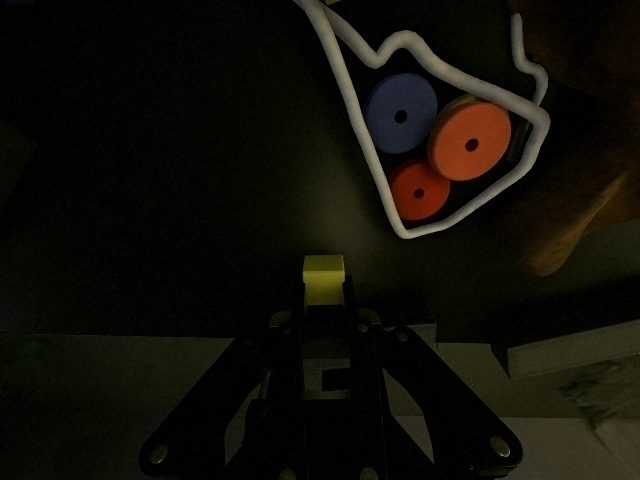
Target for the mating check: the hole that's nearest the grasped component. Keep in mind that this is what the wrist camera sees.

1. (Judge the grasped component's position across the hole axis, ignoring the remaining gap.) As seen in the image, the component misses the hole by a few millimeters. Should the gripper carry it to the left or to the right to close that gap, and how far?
To the left, 3 mm
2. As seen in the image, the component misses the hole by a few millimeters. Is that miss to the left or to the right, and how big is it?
To the right, 3 mm
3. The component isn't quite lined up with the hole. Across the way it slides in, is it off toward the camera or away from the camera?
away
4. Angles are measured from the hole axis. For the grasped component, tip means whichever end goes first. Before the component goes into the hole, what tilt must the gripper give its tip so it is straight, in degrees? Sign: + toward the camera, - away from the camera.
-6°
